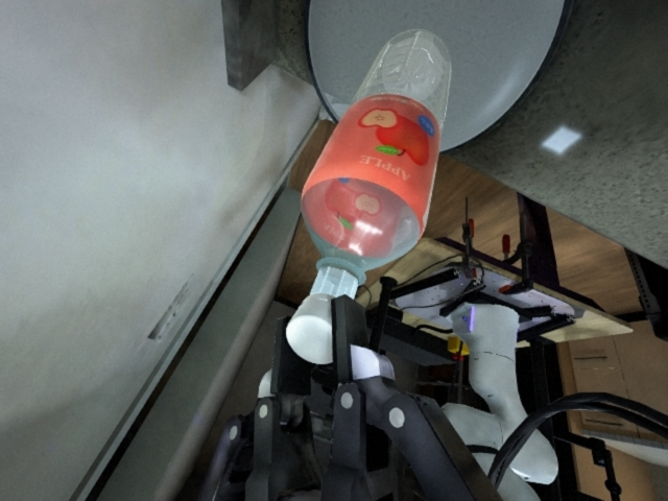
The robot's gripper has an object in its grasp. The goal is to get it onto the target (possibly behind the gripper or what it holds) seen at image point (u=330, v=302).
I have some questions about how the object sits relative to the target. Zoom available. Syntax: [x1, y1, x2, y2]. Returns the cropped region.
[270, 270, 380, 380]
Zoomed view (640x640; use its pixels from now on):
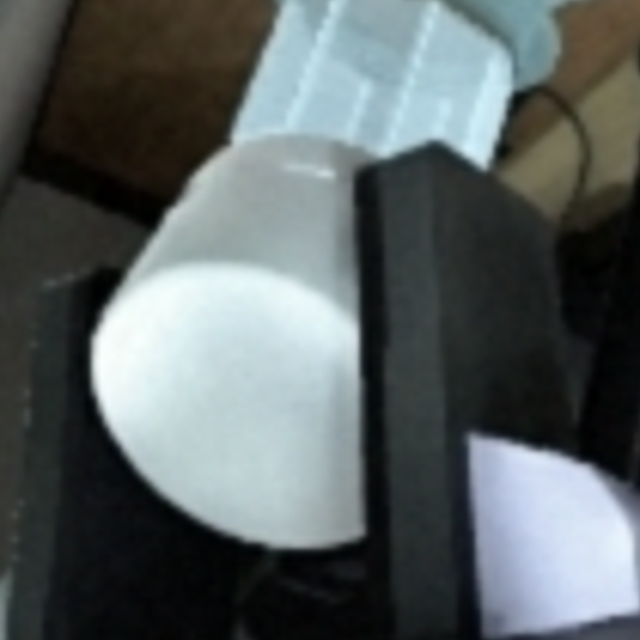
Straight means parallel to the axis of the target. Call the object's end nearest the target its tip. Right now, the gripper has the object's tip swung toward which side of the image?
Right
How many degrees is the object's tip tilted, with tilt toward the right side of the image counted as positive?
6.7°
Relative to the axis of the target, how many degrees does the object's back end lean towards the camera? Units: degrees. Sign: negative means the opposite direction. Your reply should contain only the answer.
32.1
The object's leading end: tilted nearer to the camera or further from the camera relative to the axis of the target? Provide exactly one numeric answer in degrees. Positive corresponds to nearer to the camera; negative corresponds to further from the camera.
-32.1
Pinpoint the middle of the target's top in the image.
(349,189)
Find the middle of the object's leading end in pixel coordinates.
(324,271)
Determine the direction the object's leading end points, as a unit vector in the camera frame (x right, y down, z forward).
[0.30, -0.38, 0.87]
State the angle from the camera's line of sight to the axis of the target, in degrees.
71.0°
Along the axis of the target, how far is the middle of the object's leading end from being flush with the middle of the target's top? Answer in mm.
8.7 mm
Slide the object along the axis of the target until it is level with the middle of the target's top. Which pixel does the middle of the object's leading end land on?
(352,189)
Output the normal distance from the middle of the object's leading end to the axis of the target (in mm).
0.5 mm
